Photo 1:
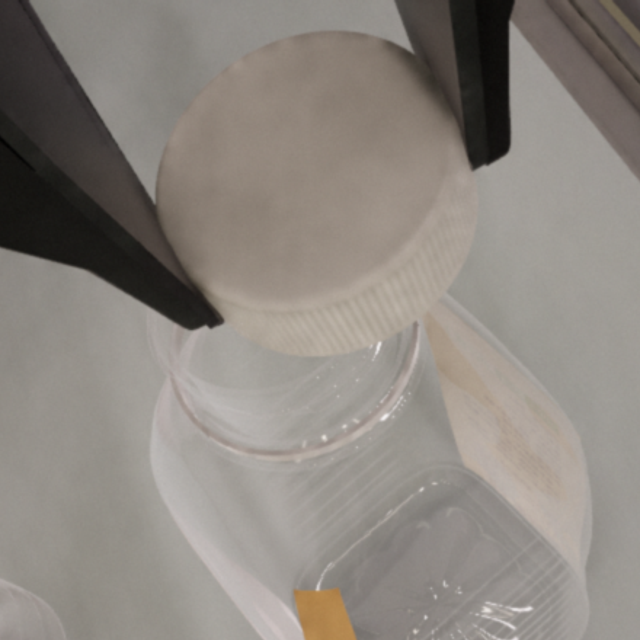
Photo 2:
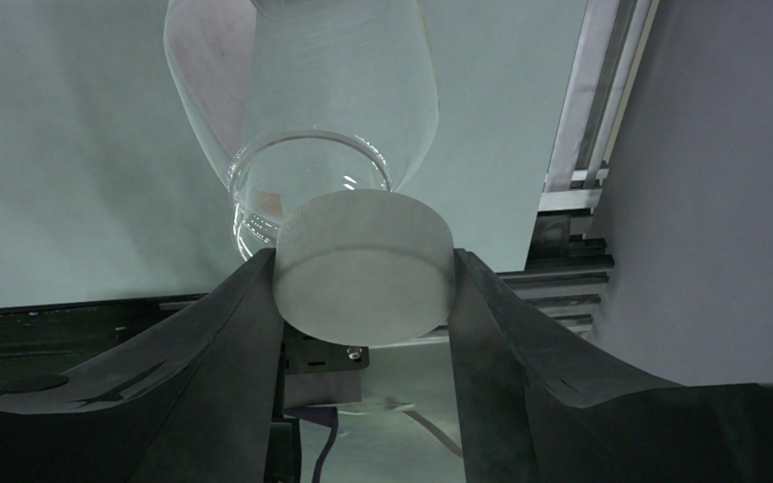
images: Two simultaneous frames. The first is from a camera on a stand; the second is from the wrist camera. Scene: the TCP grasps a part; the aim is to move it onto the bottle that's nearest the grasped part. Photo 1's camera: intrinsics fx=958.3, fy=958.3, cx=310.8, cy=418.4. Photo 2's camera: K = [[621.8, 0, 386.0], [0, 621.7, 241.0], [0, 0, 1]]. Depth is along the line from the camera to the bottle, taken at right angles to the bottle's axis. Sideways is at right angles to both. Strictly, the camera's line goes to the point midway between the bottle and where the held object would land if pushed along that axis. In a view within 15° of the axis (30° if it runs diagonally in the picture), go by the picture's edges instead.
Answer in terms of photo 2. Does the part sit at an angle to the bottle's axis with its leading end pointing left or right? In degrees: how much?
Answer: Right, 4°
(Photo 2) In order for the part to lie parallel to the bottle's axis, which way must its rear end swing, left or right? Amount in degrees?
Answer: Right, 4°
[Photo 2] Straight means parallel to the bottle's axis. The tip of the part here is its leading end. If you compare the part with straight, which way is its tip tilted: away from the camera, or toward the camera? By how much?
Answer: Toward the camera, 5 degrees
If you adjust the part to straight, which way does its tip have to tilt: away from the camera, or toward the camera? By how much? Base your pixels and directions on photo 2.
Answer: Away from the camera, 5 degrees
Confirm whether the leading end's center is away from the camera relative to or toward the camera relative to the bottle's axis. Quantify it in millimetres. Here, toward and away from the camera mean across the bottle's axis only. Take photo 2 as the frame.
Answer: Toward, 2 mm
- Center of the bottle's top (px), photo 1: [262, 286]
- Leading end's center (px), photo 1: [330, 220]
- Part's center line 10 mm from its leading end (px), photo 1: [311, 184]
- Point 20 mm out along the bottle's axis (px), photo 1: [218, 206]
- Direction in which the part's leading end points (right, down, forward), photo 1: [0.29, 0.30, 0.91]
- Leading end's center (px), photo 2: [365, 248]
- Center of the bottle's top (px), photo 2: [311, 241]
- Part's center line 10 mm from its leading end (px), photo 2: [364, 282]
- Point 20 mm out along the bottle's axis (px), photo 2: [311, 305]
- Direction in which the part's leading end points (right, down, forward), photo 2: [0.00, -0.78, 0.62]
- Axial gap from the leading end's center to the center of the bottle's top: 5 mm
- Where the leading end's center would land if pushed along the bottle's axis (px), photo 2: [364, 234]
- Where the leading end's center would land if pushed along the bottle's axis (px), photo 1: [338, 239]
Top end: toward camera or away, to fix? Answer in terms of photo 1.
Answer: away
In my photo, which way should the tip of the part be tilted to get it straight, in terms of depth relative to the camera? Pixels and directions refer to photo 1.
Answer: Toward the camera
